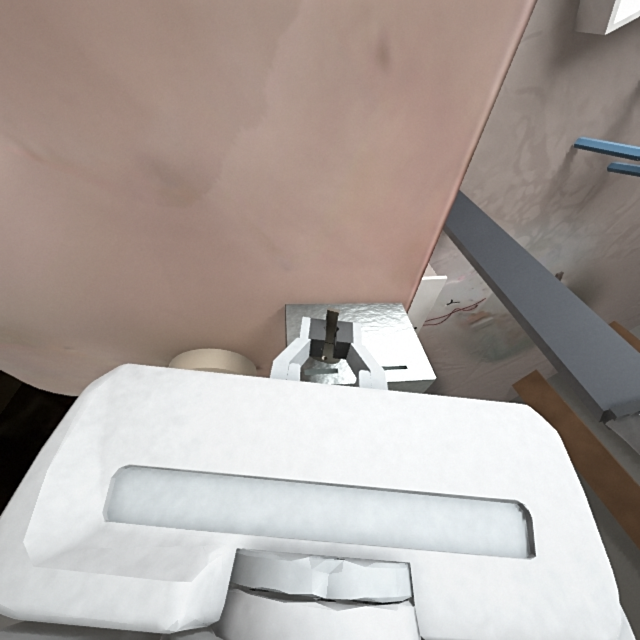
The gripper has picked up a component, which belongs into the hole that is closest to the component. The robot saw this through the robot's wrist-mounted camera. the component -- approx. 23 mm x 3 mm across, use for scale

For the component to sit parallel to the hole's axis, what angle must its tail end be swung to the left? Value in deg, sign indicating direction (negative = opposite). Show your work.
Leading end at [323, 360]
50 mm back along its center line: [332, 314]
If it were straight, that would be at [333, 314]
The difference has a component of 0.9 px to the left
At about 1.73 px/mm, that's 0.9 / 1.73 = 0.5 mm
Its tail end leans asin(0.5 / 50) = 1° that way, so its leading end points to the right
=> -1

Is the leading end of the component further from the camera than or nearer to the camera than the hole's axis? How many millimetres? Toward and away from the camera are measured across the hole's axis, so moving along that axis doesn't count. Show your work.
Leading end at [323, 360], hole at [321, 371]
Gap along the axis ≈ 1.9 mm
Pushed straight in, it lands at [323, 362]
Its miss has a component of 9.7 px further from the camera
Scale that way ≈ 1.2 px/mm
Offset = 9.7 / 1.2 = 8.1 mm
=> further, 8.1 mm

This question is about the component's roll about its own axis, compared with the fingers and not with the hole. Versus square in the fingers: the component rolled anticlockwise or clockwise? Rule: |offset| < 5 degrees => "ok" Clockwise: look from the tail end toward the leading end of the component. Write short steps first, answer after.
Across its leading end, its midline runs from [313, 357] to [334, 363]
Square in the fingers, that would run from [312, 359] to [334, 361]
So it's rolled about 10° clockwise
=> clockwise

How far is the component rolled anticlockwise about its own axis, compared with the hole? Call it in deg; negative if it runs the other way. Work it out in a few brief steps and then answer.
Across its leading end, its midline runs from [313, 357] to [334, 363]
Matched to the hole, that would run from [312, 361] to [334, 360]
So it's rolled about 21° clockwise
=> -21
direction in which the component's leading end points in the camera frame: [-0.09, 0.65, 0.75]
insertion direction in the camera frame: [-0.11, 0.66, 0.75]
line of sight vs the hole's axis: 31 degrees
